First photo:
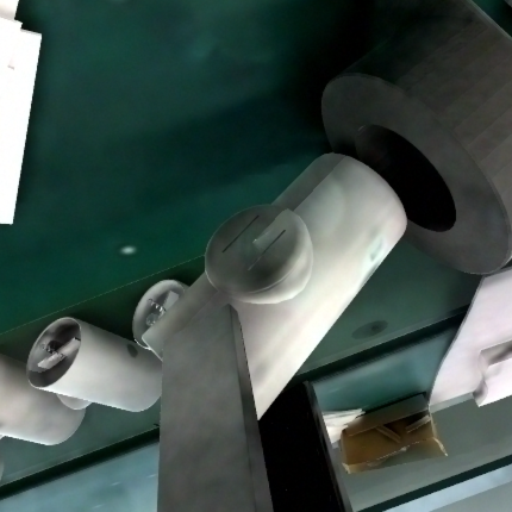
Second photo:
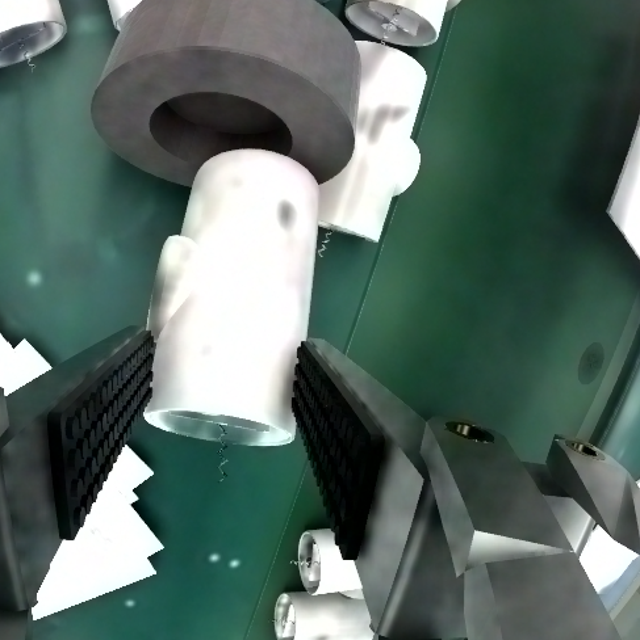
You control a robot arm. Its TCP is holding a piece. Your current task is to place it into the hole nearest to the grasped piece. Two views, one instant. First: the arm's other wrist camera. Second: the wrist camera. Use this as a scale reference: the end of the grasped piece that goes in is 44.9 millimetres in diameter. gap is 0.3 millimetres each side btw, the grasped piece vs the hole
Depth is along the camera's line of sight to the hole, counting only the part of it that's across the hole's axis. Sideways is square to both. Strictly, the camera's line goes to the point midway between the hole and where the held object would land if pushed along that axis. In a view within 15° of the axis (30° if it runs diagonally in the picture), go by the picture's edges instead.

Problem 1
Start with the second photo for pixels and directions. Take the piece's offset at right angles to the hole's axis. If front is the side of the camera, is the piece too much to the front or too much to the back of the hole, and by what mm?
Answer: Too much to the back, 22.6 mm.
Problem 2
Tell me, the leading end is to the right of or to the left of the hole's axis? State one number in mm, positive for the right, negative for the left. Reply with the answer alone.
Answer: 15.8
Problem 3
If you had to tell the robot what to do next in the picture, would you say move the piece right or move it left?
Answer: I'd say move it left.
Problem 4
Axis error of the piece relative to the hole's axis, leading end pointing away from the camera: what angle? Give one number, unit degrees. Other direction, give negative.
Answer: 10.4
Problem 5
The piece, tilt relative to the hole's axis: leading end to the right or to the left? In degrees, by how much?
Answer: Left, 0.2°
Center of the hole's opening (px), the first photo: (401, 179)
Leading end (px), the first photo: (361, 193)
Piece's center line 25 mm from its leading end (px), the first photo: (322, 237)
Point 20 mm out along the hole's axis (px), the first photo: (360, 215)
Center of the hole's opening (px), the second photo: (220, 135)
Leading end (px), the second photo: (257, 186)
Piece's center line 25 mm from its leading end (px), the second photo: (248, 240)
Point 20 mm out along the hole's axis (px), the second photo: (208, 185)
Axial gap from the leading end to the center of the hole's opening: 4.3 mm
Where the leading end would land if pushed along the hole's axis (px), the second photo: (259, 177)
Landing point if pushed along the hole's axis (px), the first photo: (369, 186)
